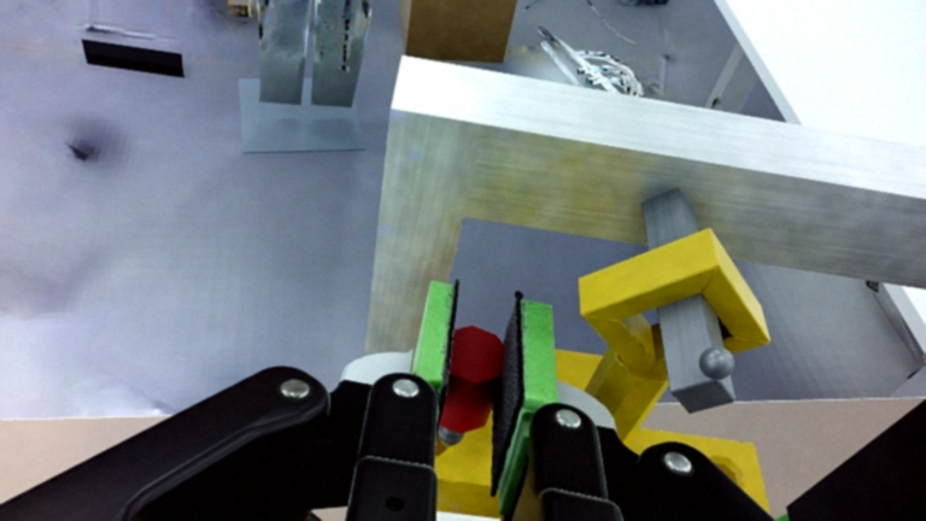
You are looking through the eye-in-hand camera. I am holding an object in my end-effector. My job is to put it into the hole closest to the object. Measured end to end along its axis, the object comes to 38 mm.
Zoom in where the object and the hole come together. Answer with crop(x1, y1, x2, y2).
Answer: crop(360, 371, 510, 521)
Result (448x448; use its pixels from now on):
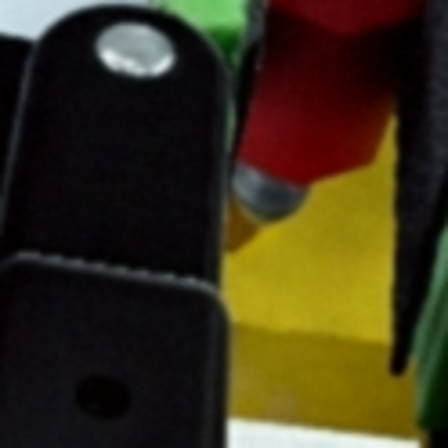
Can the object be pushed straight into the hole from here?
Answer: Not yet. Swing the object's top 4° to the near side, pivoting on its leading end. Move the object 4.0 mm left and 4.1 mm to the far side. Then guide it straight in.
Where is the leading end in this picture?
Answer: [262, 208]
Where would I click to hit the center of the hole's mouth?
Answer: [220, 198]
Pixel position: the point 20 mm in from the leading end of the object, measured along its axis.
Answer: [300, 79]
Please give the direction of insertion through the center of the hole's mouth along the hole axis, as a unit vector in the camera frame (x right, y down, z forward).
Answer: [-0.16, 0.65, 0.74]
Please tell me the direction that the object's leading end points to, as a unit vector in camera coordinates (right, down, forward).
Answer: [-0.17, 0.71, 0.69]
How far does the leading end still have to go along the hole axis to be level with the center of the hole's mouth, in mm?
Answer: 8.2 mm
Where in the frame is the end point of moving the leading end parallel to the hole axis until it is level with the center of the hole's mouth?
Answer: [249, 250]
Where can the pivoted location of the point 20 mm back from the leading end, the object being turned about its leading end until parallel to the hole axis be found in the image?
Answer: [298, 95]
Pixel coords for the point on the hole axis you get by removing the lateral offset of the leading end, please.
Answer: [232, 155]
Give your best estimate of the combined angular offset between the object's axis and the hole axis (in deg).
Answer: 4°
